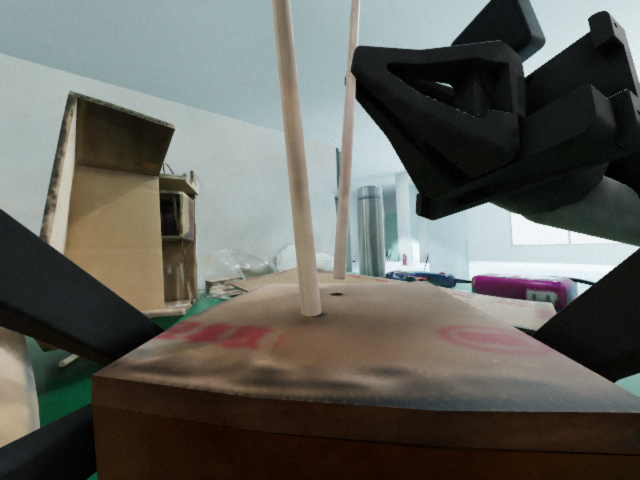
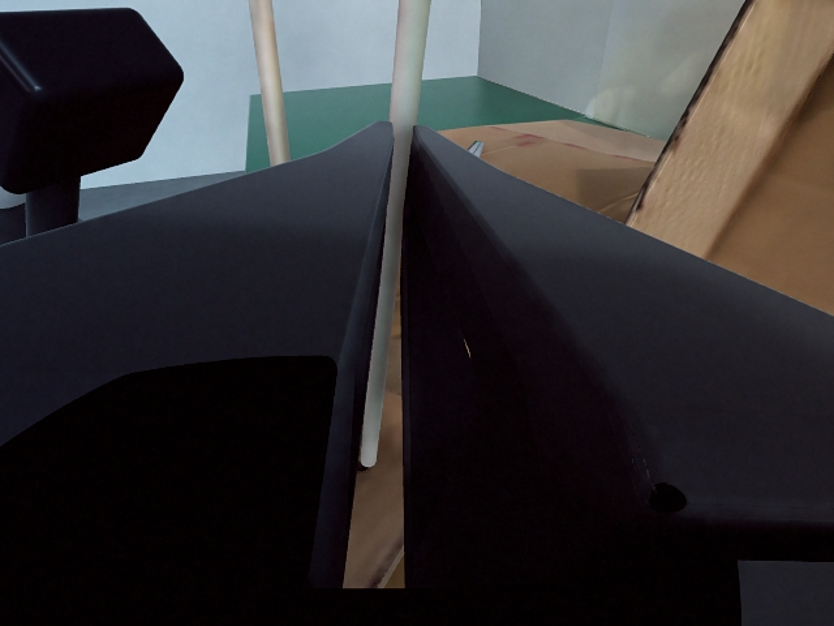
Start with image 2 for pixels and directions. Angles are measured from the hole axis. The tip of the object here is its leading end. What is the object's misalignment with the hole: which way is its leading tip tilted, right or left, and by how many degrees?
Left, 7 degrees
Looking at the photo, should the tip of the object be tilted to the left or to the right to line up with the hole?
To the right.
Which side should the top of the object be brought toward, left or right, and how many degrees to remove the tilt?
Left, 7°
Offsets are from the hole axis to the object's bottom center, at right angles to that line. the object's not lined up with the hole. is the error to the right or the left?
to the right
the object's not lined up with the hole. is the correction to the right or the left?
to the left
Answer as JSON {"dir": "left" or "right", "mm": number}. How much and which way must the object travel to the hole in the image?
{"dir": "left", "mm": 2}
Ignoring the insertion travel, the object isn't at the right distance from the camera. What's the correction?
Move it farther from the camera.
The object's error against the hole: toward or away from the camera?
Toward
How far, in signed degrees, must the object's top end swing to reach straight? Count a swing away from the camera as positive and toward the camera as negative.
+12°
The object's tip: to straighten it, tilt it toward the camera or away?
Toward, by 12°.
